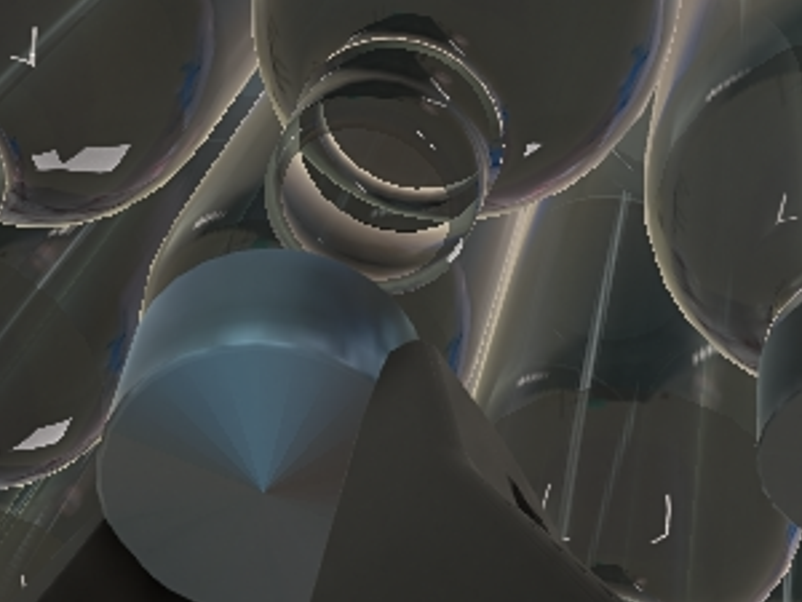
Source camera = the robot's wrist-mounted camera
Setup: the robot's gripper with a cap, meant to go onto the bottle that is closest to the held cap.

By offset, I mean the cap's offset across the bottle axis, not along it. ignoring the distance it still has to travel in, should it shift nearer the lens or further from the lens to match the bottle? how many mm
further from the lens, 2.3 mm
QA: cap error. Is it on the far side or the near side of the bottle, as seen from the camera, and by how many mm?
Near side, 2.3 mm
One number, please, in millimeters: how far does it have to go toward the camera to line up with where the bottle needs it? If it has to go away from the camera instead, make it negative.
-2.3 mm
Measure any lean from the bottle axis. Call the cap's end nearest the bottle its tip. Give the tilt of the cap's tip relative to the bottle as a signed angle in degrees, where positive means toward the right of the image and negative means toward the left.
-10°
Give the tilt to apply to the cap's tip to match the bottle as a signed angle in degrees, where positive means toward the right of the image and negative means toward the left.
+10°
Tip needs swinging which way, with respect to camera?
Toward the camera.
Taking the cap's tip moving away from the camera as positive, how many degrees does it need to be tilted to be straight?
-12°
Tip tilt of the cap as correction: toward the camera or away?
As correction, the tip should be tilted 12° toward the camera.
